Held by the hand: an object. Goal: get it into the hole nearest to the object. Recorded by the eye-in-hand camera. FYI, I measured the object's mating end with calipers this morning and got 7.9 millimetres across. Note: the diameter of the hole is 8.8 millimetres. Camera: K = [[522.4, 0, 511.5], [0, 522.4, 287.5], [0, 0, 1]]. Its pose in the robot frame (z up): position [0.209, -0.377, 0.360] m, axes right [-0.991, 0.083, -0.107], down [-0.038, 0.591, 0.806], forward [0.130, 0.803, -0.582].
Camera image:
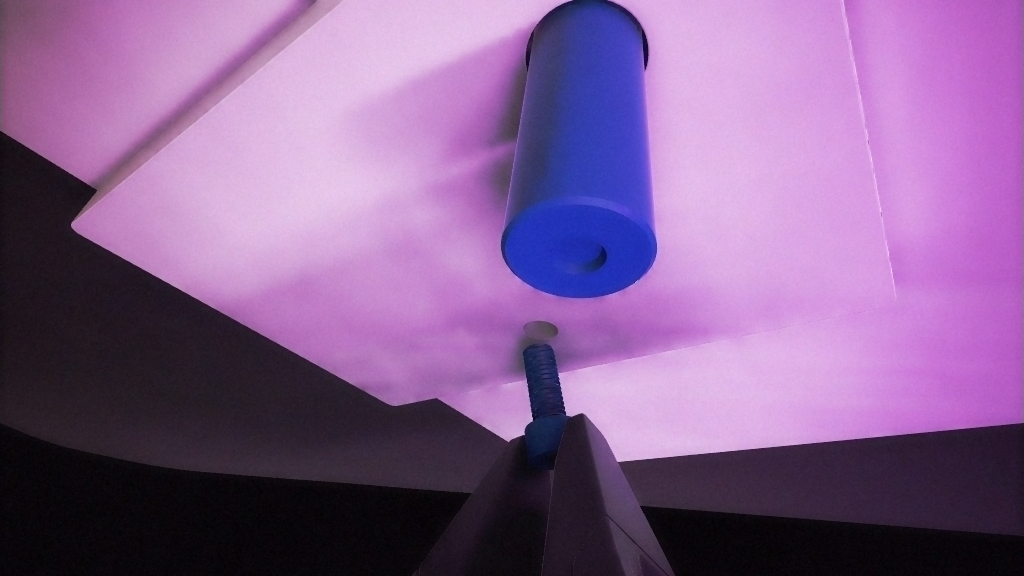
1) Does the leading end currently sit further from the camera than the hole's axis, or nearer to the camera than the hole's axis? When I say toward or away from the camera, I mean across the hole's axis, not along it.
further
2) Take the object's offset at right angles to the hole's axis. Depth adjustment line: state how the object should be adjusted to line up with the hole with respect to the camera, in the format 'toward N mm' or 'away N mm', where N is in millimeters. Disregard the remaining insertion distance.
toward 2 mm
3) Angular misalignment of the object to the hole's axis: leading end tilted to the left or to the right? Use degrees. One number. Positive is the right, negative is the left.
-13
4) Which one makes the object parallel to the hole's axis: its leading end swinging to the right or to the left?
right
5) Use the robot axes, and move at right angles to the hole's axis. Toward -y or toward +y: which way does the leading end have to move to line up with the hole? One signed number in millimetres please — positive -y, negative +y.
2
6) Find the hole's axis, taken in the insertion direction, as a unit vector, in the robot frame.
[0.00, 0.00, -1.00]
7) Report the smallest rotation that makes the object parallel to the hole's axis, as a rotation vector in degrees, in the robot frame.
[-2, 13, 0]
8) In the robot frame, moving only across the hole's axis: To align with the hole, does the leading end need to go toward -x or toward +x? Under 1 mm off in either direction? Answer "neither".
neither
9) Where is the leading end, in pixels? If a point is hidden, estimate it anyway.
[538, 351]
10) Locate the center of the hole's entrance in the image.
[540, 330]
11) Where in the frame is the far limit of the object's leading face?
[537, 359]
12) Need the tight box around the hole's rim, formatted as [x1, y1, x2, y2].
[523, 321, 557, 339]
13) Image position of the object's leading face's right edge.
[553, 350]
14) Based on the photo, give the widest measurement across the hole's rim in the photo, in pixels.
35 px
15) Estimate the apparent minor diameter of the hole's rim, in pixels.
18 px
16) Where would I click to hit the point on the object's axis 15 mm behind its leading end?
[547, 406]
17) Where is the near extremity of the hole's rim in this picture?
[541, 321]
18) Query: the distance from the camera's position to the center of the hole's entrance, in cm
13.4 cm
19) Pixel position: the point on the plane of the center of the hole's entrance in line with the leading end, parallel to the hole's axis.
[539, 334]
